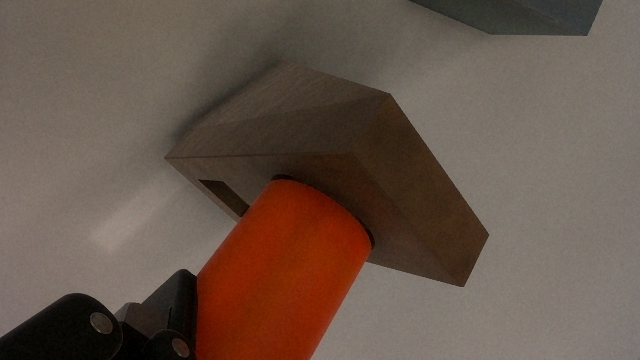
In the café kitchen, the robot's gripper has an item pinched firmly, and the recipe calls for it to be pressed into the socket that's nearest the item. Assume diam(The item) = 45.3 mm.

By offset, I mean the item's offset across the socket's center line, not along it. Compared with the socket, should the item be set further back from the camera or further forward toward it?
Further back
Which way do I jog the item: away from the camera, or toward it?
away
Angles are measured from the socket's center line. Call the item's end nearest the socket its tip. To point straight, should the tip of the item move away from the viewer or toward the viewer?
toward
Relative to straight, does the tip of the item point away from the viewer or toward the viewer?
away
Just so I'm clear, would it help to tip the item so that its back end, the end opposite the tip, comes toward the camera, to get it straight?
No
